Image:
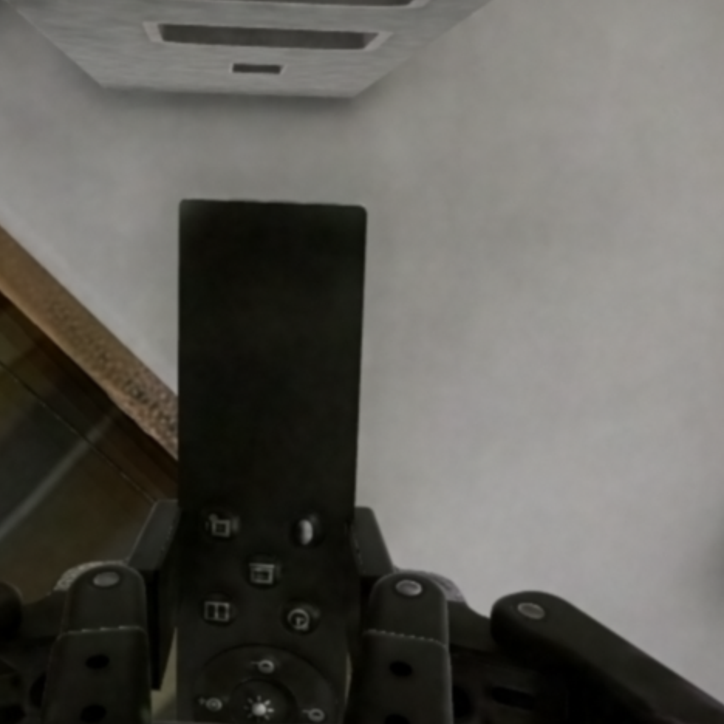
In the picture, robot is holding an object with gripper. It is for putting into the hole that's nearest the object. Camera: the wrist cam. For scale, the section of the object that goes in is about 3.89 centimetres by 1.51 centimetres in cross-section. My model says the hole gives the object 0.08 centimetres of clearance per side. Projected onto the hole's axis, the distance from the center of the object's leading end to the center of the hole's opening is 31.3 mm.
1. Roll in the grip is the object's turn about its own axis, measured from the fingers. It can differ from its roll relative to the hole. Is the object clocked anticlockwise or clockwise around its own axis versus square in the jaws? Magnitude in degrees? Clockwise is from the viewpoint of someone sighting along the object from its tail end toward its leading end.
Anticlockwise, 6 degrees
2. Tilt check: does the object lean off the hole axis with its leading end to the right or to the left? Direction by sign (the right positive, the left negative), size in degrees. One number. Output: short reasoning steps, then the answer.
Leading end at [275, 200]
50 mm back along its center line: [269, 424]
If it were straight, that would be at [272, 427]
The difference has a component of 2.9 px to the left
At about 4.5 px/mm, that's 2.9 / 4.5 = 0.6 mm
Its tail end leans asin(0.6 / 50) = 1° that way, so its leading end points to the right
Answer: +1
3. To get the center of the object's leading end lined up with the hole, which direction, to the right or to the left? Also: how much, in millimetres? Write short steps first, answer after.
Leading end at [275, 200], hole at [266, 38]
Gap along the axis ≈ 31.3 mm
Pushed straight in, it lands at [278, 49]
Its miss has a component of 11.3 px to the right
Scale that way ≈ 4.99 px/mm
Offset = 11.3 / 4.99 = 2.3 mm
Answer: Left, 2.3 mm
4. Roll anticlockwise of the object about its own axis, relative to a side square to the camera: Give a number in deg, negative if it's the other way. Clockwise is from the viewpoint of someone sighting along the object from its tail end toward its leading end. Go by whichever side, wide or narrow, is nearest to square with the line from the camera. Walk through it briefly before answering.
Across its leading end, its midline runs from [186, 197] to [367, 203]
Square to the camera, that would run from [184, 197] to [366, 203]
So it's rolled about 7° anticlockwise
Answer: +7
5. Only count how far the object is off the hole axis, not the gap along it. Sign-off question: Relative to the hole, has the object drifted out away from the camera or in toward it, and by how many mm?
Out away from the camera, 10.7 mm
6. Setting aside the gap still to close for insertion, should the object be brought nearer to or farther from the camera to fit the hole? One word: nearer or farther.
nearer
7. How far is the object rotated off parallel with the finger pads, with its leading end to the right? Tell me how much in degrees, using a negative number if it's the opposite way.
0
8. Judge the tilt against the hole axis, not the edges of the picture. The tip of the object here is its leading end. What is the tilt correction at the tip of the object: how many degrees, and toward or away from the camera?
2° away from the camera
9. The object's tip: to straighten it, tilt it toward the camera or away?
Away, by 2°.
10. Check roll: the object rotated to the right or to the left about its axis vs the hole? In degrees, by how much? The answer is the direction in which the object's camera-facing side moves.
Left, 11 degrees
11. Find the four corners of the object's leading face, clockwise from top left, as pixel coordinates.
[178, 198], [195, 196], [366, 202], [367, 205]
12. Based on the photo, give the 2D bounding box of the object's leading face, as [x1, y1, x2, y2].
[178, 196, 367, 205]
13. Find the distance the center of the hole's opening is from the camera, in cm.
14.0 cm
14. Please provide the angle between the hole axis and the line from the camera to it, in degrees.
78 degrees
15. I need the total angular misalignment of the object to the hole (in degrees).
2 degrees
